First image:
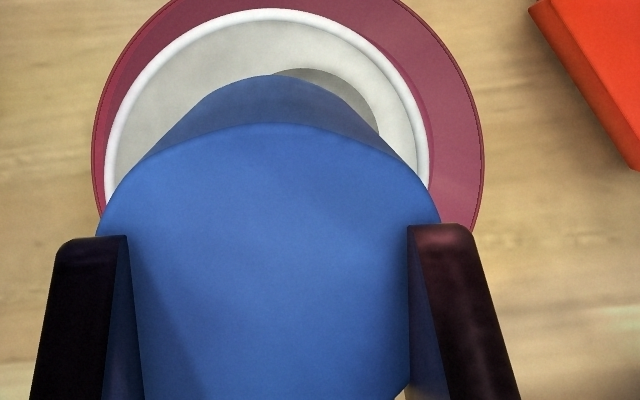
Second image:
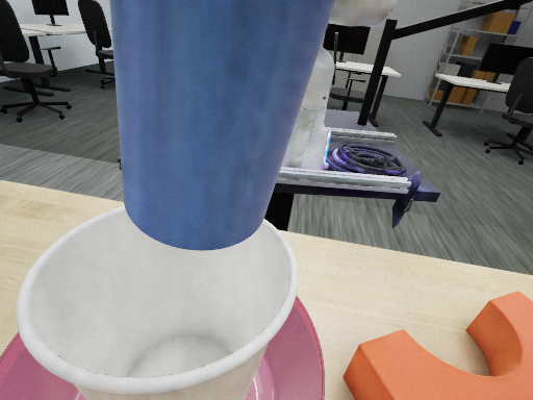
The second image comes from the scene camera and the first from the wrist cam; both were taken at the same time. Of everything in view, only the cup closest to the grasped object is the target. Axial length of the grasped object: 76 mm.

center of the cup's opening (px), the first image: (262, 176)
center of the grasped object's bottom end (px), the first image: (273, 165)
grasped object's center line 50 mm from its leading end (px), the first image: (280, 229)
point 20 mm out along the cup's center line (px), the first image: (247, 187)
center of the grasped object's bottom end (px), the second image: (199, 199)
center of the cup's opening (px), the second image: (175, 259)
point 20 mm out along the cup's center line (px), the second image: (172, 208)
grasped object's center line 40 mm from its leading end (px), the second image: (221, 57)
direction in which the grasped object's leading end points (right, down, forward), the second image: [-0.26, 0.75, 0.61]
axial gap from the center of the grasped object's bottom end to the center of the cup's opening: 22 mm
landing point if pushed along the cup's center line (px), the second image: (199, 254)
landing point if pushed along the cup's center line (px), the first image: (286, 155)
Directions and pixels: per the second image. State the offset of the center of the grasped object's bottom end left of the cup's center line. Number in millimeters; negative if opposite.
-8
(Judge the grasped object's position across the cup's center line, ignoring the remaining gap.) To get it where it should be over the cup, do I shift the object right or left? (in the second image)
left
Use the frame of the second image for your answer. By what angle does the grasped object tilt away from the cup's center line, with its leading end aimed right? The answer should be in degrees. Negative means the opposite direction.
-6
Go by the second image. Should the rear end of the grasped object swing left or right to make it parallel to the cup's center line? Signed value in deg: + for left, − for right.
6
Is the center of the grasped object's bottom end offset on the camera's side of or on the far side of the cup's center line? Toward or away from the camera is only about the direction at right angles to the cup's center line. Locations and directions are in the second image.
far side
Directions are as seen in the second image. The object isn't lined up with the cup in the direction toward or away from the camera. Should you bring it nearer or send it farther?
Nearer
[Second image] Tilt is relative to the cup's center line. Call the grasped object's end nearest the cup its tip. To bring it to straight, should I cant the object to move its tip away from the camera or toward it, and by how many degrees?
Tip toward the camera, 9°
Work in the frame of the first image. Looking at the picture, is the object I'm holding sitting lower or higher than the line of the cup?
higher
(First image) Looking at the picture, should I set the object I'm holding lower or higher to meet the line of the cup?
lower
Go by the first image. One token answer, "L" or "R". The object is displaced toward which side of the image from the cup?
R
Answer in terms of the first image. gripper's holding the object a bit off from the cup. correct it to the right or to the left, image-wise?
to the left
